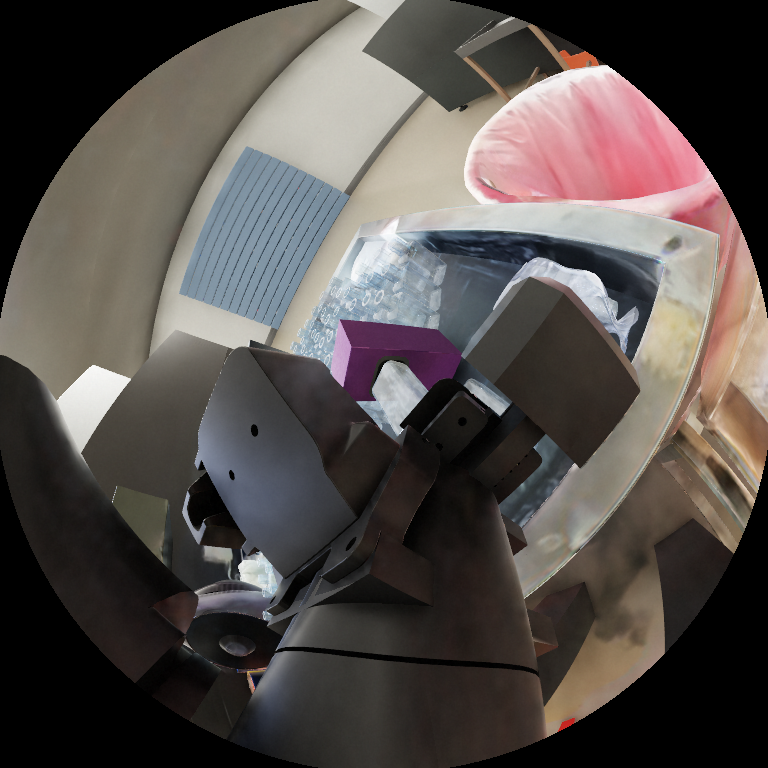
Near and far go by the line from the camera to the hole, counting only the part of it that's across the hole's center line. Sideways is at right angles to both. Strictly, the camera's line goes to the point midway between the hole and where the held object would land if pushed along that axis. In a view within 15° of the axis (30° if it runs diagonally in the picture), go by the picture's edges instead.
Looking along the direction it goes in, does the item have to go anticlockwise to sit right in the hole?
Yes
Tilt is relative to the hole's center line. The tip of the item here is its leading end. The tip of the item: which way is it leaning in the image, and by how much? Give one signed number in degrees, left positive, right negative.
3.8°
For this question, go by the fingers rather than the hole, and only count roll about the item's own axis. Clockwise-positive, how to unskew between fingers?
+13.6°
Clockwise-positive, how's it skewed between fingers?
-13.6°
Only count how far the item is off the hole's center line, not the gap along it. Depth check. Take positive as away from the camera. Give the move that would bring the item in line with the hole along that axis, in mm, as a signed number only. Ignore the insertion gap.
+2.7
